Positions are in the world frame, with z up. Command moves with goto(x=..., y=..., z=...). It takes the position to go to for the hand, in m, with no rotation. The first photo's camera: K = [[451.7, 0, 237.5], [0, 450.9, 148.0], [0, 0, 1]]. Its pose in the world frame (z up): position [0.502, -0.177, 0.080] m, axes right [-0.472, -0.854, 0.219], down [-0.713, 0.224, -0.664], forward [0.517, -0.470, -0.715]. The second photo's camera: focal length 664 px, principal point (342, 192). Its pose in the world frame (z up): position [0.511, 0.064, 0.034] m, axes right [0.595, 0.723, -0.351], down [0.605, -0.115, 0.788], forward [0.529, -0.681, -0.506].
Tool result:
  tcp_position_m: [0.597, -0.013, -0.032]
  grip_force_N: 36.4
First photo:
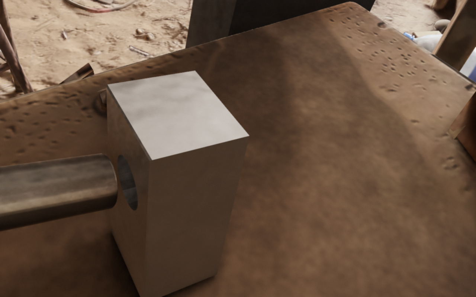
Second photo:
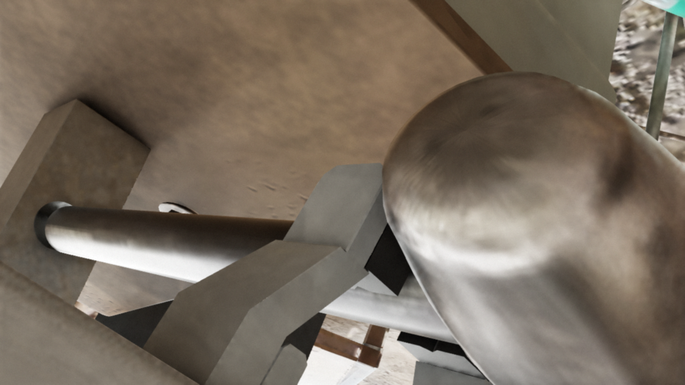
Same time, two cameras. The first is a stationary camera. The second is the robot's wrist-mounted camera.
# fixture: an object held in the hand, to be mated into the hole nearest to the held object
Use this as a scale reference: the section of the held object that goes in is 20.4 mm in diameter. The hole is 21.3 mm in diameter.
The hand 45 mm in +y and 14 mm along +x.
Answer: goto(x=0.611, y=0.032, z=-0.032)
